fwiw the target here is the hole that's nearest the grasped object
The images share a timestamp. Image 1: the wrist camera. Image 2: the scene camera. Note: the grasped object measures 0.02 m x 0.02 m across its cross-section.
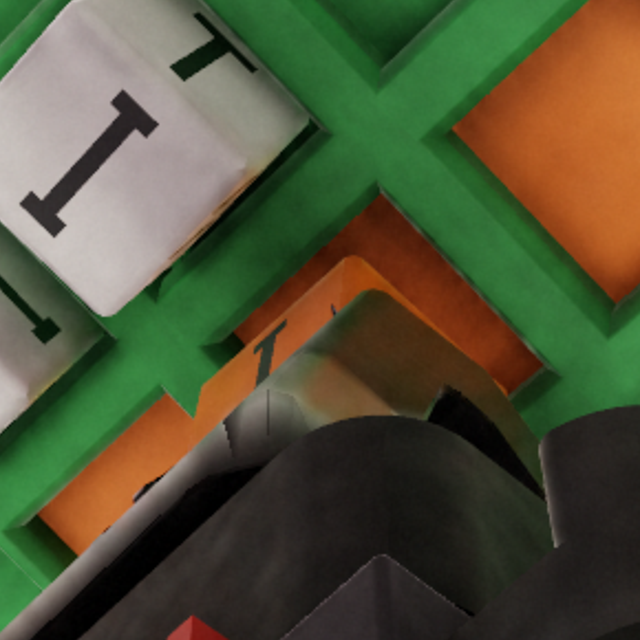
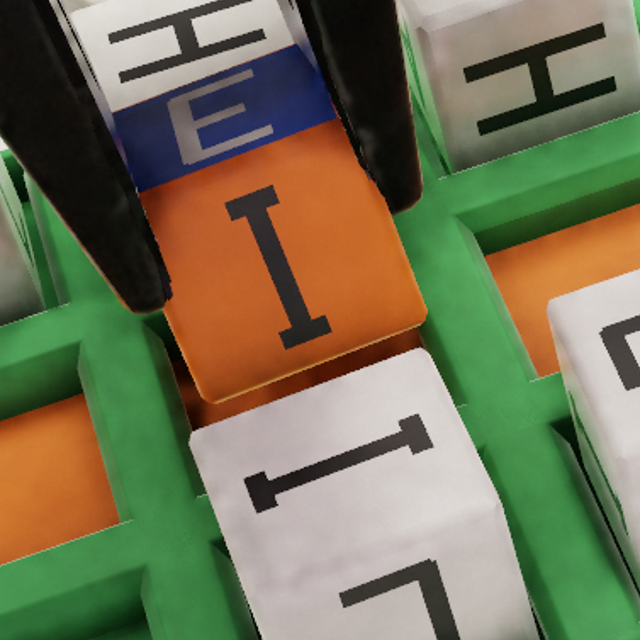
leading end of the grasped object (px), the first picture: [354, 390]
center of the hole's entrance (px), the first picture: [376, 361]
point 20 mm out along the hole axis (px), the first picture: [316, 443]
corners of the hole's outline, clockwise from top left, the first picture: [201, 347], [375, 184], [558, 376], [377, 529]
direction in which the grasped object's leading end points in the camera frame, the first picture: [0.01, -0.46, 0.89]
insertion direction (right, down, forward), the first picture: [0.22, -0.33, 0.92]
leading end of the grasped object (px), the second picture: [303, 317]
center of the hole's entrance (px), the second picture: [299, 359]
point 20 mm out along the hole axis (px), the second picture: [240, 186]
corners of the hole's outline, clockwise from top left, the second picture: [143, 320], [393, 236], [463, 401], [197, 493]
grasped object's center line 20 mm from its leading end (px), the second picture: [220, 115]
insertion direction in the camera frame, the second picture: [0.15, 0.69, 0.71]
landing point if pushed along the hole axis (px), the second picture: [315, 352]
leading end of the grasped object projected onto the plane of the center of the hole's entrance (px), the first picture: [367, 373]
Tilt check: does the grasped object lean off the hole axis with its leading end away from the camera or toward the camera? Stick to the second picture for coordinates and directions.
toward
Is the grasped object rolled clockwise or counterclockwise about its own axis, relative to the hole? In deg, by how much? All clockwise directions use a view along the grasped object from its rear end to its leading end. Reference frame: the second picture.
clockwise, 1 deg
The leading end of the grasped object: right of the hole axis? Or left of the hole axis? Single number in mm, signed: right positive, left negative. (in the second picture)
1.5
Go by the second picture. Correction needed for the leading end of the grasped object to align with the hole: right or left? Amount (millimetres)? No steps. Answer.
left, 1.5 mm
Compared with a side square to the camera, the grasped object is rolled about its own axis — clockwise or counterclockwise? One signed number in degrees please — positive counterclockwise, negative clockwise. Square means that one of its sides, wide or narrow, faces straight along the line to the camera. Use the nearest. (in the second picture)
-2
